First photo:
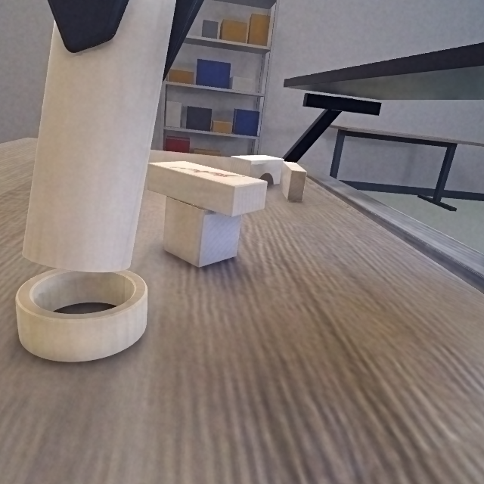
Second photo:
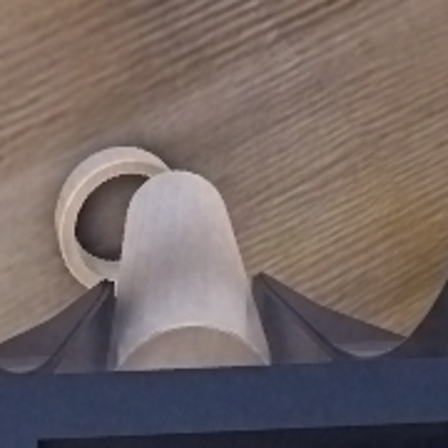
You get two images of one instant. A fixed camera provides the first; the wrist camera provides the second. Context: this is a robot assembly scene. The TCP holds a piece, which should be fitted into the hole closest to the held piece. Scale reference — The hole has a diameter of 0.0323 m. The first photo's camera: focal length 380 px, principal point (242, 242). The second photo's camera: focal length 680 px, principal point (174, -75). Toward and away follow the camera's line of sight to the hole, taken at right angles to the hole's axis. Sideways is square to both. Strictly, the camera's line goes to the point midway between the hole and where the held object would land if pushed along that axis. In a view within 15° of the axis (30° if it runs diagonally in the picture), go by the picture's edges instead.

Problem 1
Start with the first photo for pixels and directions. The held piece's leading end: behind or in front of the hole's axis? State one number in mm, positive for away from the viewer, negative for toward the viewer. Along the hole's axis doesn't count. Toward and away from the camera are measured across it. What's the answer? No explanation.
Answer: -13
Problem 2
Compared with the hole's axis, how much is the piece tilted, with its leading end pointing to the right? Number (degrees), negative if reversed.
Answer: -9
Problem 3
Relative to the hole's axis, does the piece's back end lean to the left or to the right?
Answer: Right
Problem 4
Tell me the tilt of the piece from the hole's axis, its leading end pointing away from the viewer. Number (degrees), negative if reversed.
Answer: -10
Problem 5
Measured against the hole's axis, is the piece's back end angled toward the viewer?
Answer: No
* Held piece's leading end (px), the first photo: (79, 258)
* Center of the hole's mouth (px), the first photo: (85, 287)
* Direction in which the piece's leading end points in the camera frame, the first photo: [-0.20, 0.97, 0.11]
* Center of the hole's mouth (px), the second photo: (127, 227)
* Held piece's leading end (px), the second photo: (177, 222)
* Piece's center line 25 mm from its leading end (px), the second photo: (179, 256)
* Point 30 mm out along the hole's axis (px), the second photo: (148, 269)
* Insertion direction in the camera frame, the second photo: [-0.26, 0.05, 0.97]
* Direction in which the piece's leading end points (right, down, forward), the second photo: [-0.02, 0.08, 1.00]
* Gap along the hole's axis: 16 mm
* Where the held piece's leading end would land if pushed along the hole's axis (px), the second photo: (163, 203)
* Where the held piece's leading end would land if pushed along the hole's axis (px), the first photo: (80, 307)
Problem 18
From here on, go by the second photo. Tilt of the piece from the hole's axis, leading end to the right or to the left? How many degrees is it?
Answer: 11° right
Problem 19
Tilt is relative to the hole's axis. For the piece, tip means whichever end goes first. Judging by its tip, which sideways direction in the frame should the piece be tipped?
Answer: Left
